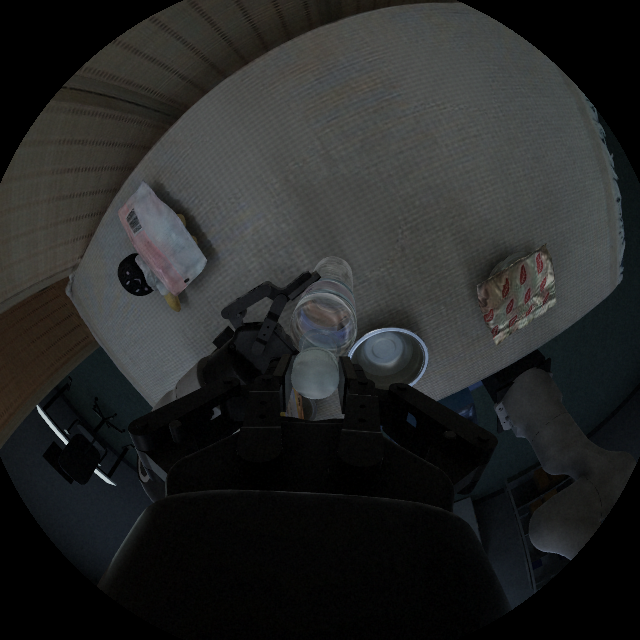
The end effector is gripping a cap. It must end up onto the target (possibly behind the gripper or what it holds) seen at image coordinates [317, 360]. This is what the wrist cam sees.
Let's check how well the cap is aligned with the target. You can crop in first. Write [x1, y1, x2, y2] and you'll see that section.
[250, 320, 350, 420]
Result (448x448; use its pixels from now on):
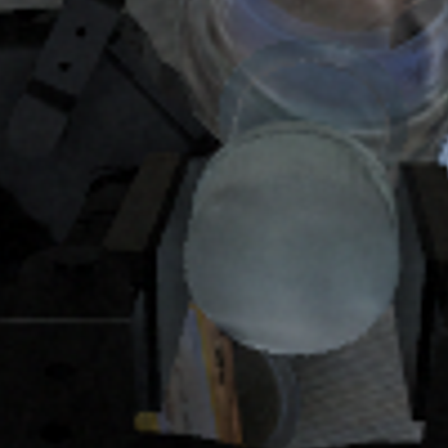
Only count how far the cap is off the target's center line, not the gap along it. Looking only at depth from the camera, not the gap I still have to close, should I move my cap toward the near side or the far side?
Toward the near side.
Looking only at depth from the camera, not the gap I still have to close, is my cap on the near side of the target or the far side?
It's on the far side.
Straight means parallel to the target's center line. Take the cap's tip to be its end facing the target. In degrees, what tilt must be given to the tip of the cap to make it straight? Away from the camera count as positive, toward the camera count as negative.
-10°
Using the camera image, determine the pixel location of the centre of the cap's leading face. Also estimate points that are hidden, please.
(294, 214)
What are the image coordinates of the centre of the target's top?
(301, 182)
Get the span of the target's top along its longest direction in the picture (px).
165 px
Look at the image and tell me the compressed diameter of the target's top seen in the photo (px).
129 px
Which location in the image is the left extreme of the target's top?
(220, 168)
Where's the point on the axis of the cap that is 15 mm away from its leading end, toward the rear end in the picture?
(290, 266)
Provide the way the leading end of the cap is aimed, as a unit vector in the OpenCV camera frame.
[0.02, -0.30, 0.95]
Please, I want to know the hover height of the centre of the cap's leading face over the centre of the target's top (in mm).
5.2 mm
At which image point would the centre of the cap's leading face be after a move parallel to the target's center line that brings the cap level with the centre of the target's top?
(298, 193)
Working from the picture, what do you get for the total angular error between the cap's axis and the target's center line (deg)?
10°
